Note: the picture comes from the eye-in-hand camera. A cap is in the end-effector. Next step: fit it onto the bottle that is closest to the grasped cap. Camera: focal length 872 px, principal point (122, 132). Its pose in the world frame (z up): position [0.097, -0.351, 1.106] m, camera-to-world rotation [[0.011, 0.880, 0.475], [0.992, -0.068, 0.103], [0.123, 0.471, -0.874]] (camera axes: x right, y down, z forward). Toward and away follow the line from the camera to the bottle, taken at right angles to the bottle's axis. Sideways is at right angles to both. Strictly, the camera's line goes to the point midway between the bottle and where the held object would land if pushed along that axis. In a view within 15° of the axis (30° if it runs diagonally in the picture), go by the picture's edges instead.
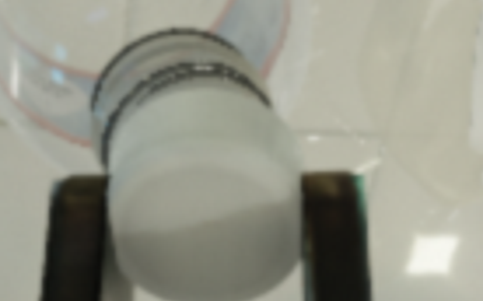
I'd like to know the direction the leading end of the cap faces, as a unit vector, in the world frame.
[-0.07, 0.23, -0.97]
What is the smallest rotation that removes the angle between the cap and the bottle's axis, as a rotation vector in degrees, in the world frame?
[-13, -4, 0]
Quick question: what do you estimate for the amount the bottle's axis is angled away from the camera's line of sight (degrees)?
32.5°
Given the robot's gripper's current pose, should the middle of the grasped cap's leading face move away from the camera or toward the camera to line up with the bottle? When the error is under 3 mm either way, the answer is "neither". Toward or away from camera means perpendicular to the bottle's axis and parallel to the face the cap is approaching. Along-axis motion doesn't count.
neither
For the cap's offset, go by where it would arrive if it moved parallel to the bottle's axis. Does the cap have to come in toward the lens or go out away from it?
out
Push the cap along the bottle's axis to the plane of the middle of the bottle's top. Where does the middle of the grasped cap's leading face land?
(198, 153)
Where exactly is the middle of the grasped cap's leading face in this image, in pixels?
(206, 173)
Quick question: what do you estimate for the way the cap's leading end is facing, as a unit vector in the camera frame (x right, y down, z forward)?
[0.11, -0.53, 0.84]
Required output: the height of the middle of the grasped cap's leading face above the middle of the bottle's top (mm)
5.2 mm
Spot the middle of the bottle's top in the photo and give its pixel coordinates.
(197, 163)
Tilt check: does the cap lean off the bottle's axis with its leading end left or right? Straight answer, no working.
right
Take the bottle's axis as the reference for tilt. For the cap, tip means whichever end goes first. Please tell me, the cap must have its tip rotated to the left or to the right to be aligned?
To the left.
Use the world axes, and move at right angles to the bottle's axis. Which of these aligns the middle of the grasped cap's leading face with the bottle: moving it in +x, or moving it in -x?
+x
